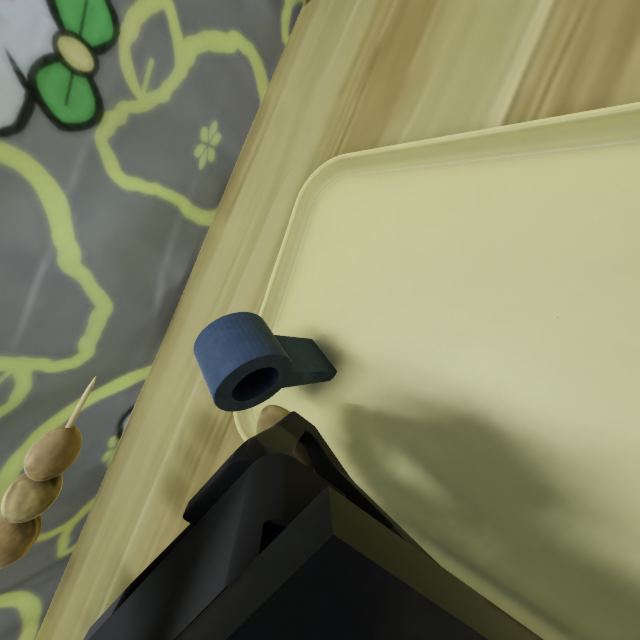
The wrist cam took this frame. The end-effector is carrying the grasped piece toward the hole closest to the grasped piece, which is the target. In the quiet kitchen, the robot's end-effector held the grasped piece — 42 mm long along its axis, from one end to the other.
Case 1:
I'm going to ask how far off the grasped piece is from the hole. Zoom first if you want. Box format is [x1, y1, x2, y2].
[200, 360, 300, 460]
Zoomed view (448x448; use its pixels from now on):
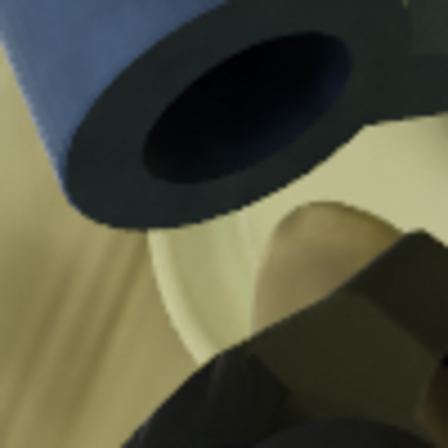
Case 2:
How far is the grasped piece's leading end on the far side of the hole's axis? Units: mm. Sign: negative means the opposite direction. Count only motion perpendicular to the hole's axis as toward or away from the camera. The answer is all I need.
4.4
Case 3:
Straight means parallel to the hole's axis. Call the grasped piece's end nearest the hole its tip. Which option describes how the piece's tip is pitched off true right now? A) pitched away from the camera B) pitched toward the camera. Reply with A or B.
B
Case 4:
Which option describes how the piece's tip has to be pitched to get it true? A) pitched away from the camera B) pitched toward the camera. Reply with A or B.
A
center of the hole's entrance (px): (250, 108)
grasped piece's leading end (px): (296, 210)
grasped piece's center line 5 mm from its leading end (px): (316, 250)
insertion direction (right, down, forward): [-0.53, -0.63, 0.56]
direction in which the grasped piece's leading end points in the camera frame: [-0.51, -0.69, 0.51]
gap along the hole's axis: 11.3 mm
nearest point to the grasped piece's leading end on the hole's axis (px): (294, 189)
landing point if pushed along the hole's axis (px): (253, 130)
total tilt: 5 degrees
